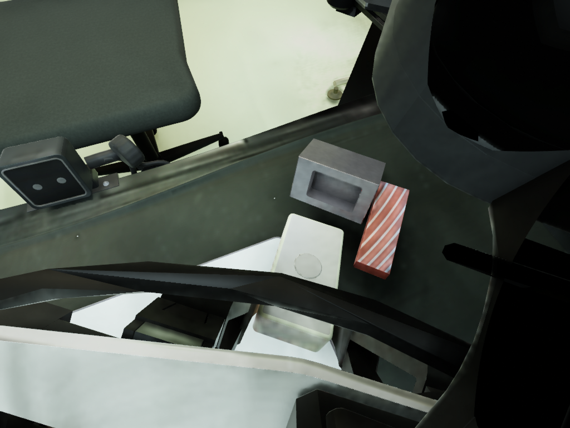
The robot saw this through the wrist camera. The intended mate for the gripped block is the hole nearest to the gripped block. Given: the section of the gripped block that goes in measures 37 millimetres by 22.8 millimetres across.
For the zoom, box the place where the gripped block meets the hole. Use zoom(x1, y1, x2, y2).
zoom(140, 150, 410, 420)
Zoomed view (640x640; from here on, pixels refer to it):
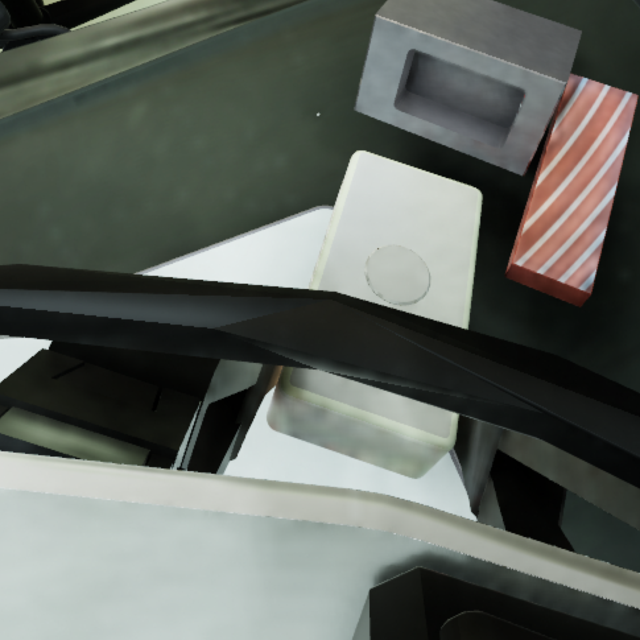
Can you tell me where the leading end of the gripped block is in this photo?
(409, 191)
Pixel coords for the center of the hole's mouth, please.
(456, 99)
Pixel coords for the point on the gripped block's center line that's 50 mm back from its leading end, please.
(371, 349)
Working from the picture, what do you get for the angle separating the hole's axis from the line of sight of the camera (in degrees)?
33°
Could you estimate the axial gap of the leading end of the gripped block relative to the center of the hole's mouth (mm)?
37.4 mm
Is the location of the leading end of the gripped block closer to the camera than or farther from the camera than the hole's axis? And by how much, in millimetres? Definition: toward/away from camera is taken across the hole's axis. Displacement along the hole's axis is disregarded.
farther, 9.7 mm
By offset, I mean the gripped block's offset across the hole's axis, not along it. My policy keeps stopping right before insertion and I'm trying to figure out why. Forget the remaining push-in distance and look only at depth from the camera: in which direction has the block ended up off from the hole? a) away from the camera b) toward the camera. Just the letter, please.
a
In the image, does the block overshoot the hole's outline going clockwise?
Yes.
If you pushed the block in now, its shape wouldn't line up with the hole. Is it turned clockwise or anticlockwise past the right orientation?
It's turned clockwise past it.
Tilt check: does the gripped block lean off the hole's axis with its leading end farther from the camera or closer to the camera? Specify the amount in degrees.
closer, 6°
